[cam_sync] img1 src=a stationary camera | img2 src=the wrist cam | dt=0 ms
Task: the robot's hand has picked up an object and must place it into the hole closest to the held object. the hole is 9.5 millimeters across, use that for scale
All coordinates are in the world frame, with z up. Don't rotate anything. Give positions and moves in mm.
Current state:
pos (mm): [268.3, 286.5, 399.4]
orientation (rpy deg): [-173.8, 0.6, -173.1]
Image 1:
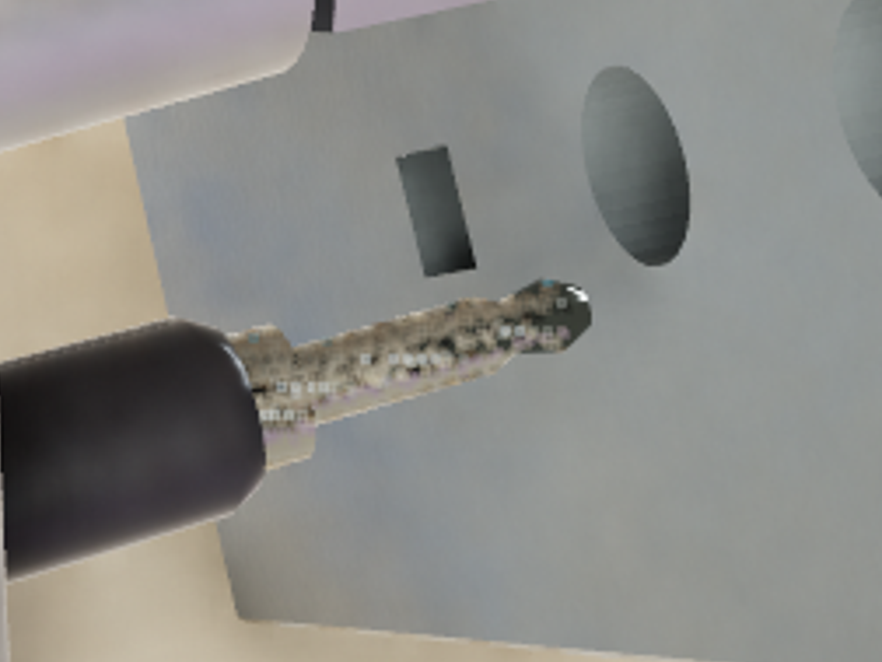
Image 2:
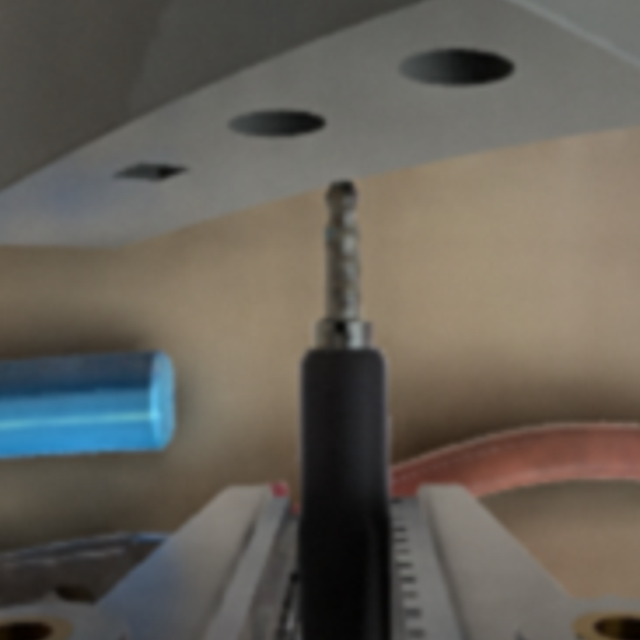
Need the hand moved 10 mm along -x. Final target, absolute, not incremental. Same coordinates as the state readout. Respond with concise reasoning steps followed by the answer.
Now at [268.3, 286.5, 399.4]
Move by [-10.0, 0.0, 0.0]
x: 268.3 - 10.0 = 258.3
y: 286.5 + 0.0 = 286.5
z: 399.4 + 0.0 = 399.4
So: [258.3, 286.5, 399.4]
